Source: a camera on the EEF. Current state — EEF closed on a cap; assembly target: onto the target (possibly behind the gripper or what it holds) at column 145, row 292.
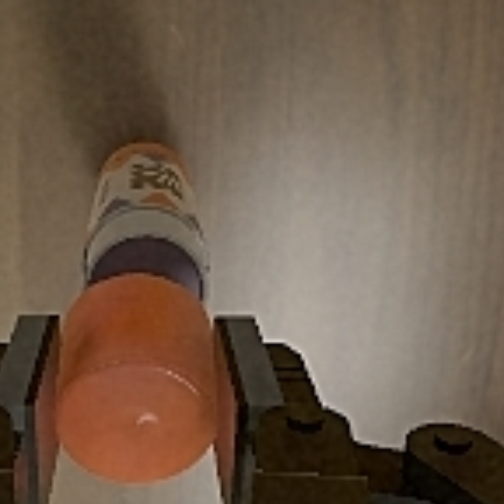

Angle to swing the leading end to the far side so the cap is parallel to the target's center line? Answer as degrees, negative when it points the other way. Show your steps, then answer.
If it were straight, the cap would be seen about 22° from end-on
It's seen about 34° from end-on
Its rear end leans 34 - 22 = 12° to the far side, so its leading end points to the near side
So: 12
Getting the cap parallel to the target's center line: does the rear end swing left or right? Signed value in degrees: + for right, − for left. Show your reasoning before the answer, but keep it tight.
Leading end at (137, 338)
20 mm back along its center line: (136, 408)
If it were straight, that would be at (136, 385)
The difference has a component of 0.6 px left
At about 6.2 px/mm, that's 0.6 / 6.2 = 0.1 mm
Its rear end leans asin(0.1 / 20) = 0° that way
So: 0
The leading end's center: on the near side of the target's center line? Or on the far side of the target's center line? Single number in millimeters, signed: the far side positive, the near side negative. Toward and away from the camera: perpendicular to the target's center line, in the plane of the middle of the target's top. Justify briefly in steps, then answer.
Leading end at (137, 338), target at (145, 292)
Gap along the axis ≈ 16.5 mm
Pushed straight on, it lands at (137, 307)
Its miss has a component of 15.0 px to the far side
Scale that way ≈ 4.81 px/mm
Offset = 15.0 / 4.81 = 3.1 mm
So: 3.1
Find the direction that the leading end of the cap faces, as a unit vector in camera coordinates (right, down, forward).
[0.02, -0.55, 0.83]
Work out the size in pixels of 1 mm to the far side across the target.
4.8
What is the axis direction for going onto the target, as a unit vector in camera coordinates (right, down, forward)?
[0.02, -0.36, 0.93]
